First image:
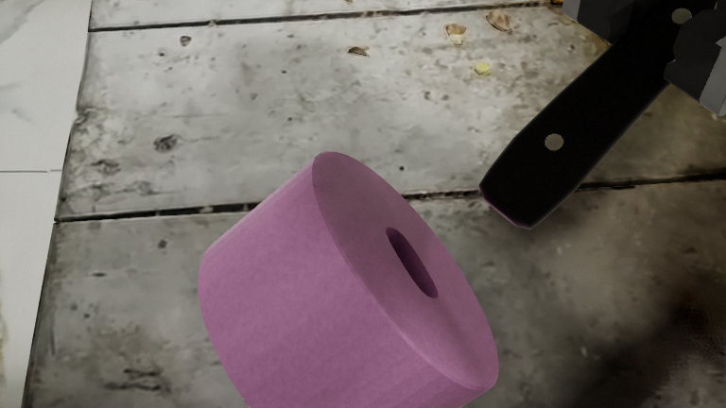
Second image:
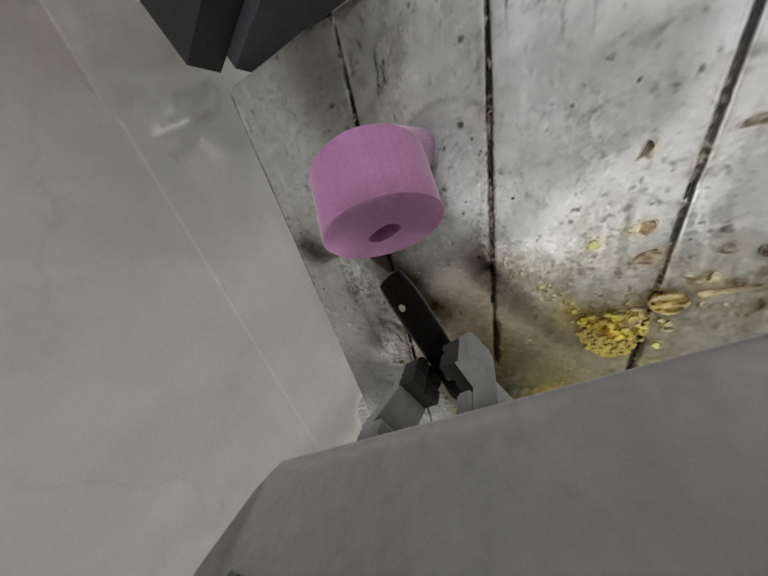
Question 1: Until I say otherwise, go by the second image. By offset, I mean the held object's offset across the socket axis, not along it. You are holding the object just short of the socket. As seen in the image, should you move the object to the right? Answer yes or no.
Yes
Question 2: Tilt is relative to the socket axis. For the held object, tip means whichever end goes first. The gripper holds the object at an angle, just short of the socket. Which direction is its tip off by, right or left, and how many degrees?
Left, 17 degrees
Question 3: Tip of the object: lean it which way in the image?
Right
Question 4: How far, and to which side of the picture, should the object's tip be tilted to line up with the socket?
17° to the right
